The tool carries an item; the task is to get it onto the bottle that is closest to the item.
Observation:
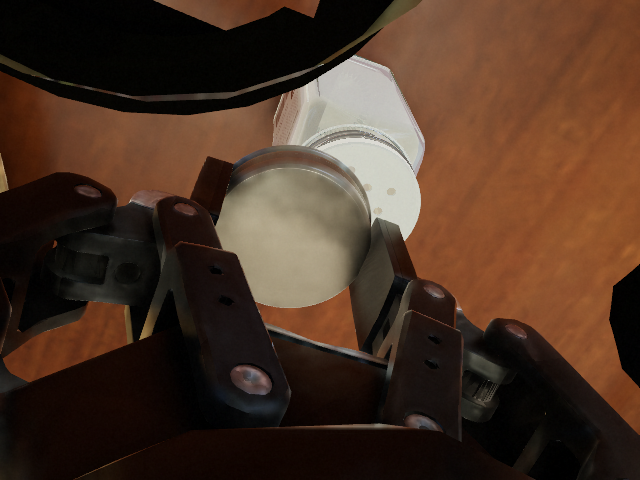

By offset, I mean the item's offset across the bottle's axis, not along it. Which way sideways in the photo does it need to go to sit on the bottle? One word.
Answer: right
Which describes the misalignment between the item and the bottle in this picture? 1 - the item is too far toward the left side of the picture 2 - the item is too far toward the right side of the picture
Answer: 1
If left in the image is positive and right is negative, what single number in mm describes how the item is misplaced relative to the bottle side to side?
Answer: +19 mm
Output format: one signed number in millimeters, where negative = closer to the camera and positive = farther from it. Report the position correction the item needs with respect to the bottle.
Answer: 4
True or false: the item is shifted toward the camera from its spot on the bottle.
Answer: True
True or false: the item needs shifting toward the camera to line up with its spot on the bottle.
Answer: False
